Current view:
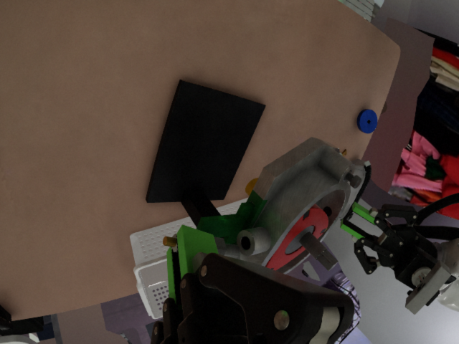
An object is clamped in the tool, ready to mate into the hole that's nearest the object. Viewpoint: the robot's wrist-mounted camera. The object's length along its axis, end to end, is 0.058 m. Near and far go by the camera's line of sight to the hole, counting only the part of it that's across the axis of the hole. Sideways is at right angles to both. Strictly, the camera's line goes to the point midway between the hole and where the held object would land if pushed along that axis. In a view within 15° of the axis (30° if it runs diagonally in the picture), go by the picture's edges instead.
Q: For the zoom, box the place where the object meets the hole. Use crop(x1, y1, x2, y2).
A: crop(180, 210, 280, 310)
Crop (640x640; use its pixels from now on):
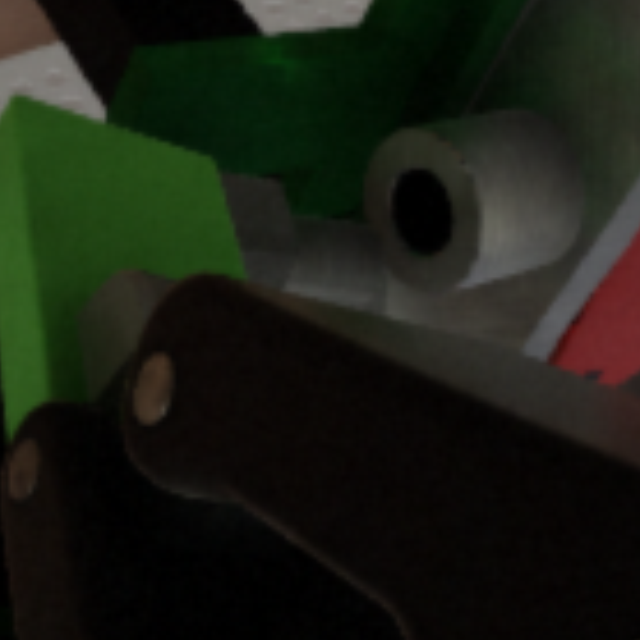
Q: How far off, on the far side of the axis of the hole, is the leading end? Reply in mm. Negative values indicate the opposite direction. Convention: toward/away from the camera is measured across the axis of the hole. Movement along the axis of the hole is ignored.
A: 7.7
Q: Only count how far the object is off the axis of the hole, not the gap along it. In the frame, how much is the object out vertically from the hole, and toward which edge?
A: 4.7 mm, toward the bottom edge
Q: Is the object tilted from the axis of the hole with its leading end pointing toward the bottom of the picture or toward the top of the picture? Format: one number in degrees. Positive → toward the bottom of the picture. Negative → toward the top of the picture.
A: 14.5
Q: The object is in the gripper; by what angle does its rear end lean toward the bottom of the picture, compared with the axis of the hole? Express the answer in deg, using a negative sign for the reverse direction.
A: -14.5
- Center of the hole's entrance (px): [420, 211]
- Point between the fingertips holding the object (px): [58, 220]
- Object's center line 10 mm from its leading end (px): [291, 257]
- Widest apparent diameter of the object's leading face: 84 px
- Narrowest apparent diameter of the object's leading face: 56 px
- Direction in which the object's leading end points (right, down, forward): [0.77, 0.30, 0.57]
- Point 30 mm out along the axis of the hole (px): [203, 252]
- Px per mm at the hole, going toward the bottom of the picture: 8.5
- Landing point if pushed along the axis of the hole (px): [386, 259]
